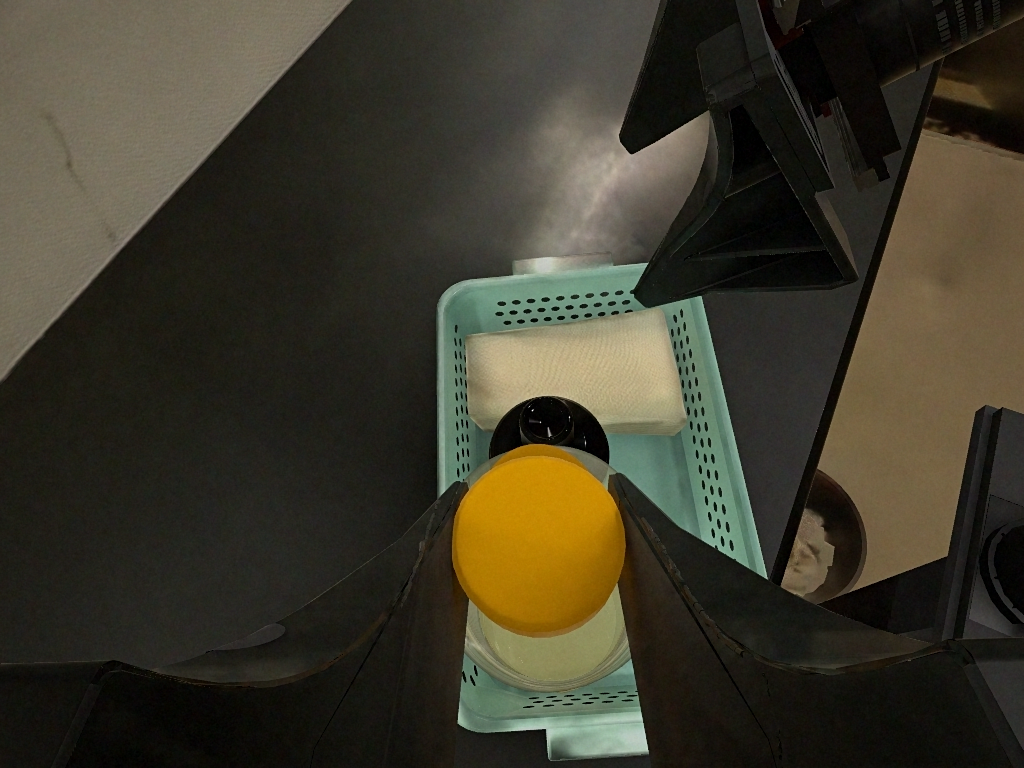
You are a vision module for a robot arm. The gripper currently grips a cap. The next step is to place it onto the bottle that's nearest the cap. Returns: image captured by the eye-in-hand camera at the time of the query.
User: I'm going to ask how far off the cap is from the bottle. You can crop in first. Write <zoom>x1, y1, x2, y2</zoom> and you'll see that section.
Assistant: <zoom>330, 268, 830, 768</zoom>
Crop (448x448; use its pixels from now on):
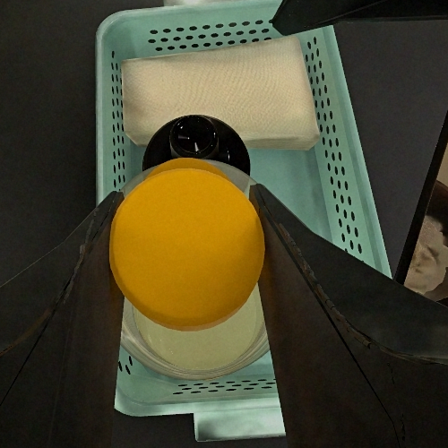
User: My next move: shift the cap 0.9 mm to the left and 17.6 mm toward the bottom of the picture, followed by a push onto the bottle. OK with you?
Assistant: Not yet. That move goes the wrong way. Shift the cap 0.9 mm to the left and 17.6 mm toward the top of the picture. Then push it straight on.
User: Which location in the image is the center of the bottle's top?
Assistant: (185, 203)
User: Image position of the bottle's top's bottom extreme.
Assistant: (186, 254)
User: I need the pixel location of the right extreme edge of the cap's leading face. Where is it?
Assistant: (259, 254)
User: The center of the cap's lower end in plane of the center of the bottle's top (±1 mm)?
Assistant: no
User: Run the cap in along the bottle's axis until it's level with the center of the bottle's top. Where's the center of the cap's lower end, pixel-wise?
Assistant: (190, 269)
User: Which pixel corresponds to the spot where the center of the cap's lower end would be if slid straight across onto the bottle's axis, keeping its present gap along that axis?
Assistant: (182, 182)
